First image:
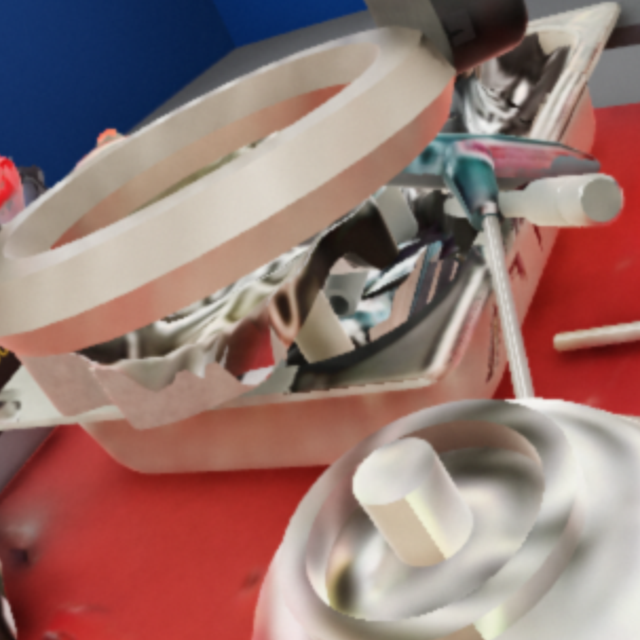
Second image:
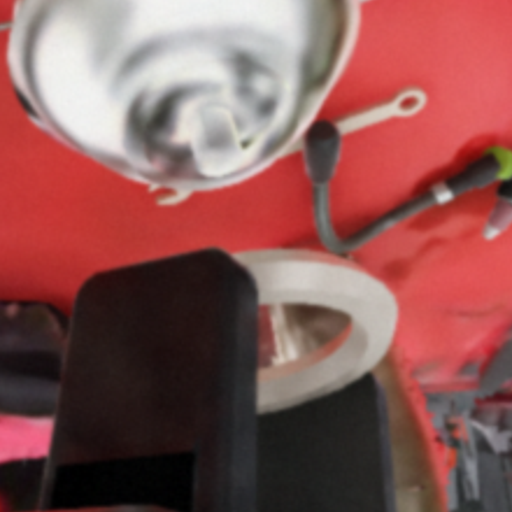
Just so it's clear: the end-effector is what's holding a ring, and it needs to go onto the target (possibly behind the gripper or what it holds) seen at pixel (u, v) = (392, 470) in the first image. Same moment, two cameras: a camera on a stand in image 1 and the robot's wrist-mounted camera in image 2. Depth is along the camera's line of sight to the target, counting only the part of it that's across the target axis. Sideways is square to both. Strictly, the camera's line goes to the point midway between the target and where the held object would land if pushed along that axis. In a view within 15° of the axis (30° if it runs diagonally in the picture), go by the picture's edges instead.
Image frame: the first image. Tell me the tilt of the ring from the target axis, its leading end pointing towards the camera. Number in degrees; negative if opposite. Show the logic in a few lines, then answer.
If it were straight, the ring would be seen about 73° from end-on
It's seen about 77° from end-on
Its tail end leans 77 - 73 = 4° farther from the camera, so its leading end points closer to the camera
Answer: 4
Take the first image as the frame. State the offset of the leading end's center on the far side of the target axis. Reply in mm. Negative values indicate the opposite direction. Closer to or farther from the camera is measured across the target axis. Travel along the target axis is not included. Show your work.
The first image: leading end at (218, 203), target at (392, 470)
The second image: leading end at (247, 323), target at (220, 160)
Let g be the gap along the axis, d the offset away from the first image's camera, and s the offset to the right in the first image
s ≈ -0.9 mm
In the first image it looks 23.8 mm out along the axis: 0.8 g + 0.6 d = 23.8
In the second image it looks -2.2 mm across the axis (right is positive): -0.93 d - 0.38 s = -2.2
Solving: g = 27.7 mm, d = 2.7 mm
Answer: 2.7
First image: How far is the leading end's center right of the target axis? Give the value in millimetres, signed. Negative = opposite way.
-0.9
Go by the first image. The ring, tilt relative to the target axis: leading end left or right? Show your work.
Leading end at (218, 203)
10 mm back along its center line: (159, 86)
If it were straight, that would be at (155, 89)
The difference has a component of 4.5 px right
At about 13.76 px/mm, that's 4.5 / 13.76 = 0.3 mm
Its tail end leans asin(0.3 / 10) = 2° that way, so its leading end points left
Answer: left
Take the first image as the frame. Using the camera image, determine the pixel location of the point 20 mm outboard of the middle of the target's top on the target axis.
(281, 289)
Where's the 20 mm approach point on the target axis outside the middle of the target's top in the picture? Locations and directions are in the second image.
(248, 265)
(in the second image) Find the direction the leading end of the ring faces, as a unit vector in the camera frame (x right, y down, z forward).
[-0.14, -0.71, 0.69]
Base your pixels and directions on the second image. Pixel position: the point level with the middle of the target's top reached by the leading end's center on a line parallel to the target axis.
(208, 171)
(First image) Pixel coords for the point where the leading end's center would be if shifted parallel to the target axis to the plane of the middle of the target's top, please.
(374, 460)
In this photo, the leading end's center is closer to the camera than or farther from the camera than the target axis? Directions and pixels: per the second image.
farther
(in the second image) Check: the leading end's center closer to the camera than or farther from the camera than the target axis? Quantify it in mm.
farther, 1.9 mm
